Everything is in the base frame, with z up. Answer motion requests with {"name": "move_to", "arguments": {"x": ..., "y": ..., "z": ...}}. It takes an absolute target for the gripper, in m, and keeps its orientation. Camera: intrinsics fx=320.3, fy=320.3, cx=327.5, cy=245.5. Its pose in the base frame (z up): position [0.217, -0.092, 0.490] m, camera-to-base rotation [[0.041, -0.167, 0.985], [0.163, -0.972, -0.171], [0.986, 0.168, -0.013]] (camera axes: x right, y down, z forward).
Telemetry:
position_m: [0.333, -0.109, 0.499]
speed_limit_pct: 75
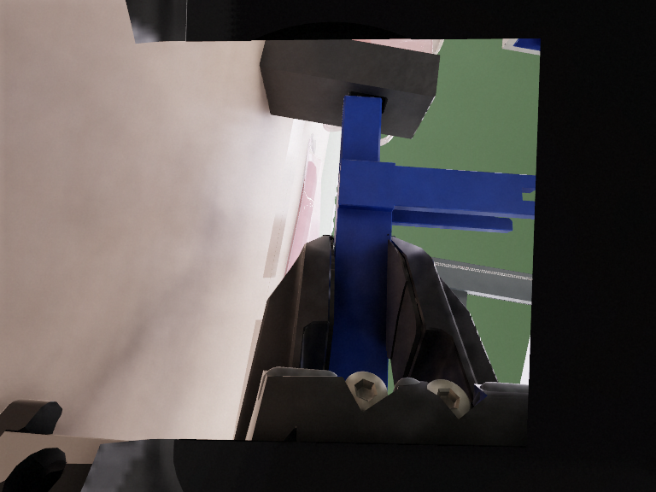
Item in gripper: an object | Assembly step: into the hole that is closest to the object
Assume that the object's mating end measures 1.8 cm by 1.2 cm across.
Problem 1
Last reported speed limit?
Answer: 75%
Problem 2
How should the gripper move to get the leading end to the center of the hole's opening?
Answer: {"name": "move_to", "arguments": {"x": 0.338, "y": -0.107, "z": 0.501}}
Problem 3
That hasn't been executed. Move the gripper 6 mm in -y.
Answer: {"name": "move_to", "arguments": {"x": 0.333, "y": -0.115, "z": 0.499}}
